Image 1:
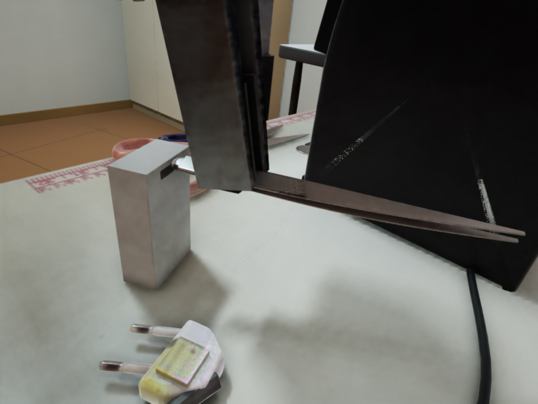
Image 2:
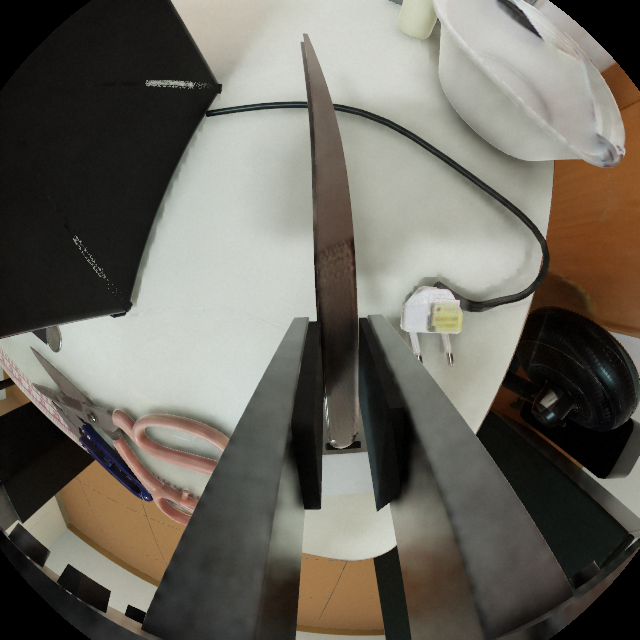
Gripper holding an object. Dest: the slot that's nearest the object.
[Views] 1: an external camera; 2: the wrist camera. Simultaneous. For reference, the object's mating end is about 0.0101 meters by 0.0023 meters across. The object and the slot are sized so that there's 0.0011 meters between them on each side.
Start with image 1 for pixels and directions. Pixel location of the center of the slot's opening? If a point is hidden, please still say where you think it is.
[167, 170]
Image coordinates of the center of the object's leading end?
[173, 161]
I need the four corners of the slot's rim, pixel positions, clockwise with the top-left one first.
[160, 171], [174, 161], [174, 170], [160, 180]
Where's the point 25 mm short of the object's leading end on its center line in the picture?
[224, 172]
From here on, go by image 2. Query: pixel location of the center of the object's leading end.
[343, 447]
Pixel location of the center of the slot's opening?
[343, 445]
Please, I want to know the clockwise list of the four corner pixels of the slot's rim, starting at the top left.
[325, 442], [360, 440], [362, 447], [325, 450]
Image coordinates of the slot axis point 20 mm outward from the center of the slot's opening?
[341, 392]
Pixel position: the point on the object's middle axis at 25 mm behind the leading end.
[339, 374]
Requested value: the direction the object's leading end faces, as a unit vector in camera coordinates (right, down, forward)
[0.08, 0.99, 0.12]
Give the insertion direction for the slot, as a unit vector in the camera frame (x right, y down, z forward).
[0.06, 0.99, 0.13]
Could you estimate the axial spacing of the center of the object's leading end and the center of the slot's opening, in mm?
3
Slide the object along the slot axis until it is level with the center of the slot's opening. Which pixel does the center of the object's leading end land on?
[343, 454]
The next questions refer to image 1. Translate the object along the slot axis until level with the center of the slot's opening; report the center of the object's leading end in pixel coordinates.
[167, 159]
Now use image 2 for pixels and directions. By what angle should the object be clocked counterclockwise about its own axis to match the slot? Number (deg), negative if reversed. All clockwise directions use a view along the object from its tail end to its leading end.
-16.8
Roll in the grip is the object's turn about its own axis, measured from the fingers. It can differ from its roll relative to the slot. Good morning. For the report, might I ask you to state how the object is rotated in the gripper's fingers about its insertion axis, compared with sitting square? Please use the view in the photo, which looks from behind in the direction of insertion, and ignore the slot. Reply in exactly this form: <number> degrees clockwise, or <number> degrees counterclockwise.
17.8 degrees counterclockwise
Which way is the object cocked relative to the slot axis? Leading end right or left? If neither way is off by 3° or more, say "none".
none
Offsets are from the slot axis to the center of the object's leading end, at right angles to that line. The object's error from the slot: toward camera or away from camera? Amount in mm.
Toward camera, 5 mm.
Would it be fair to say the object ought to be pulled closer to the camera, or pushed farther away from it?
pushed
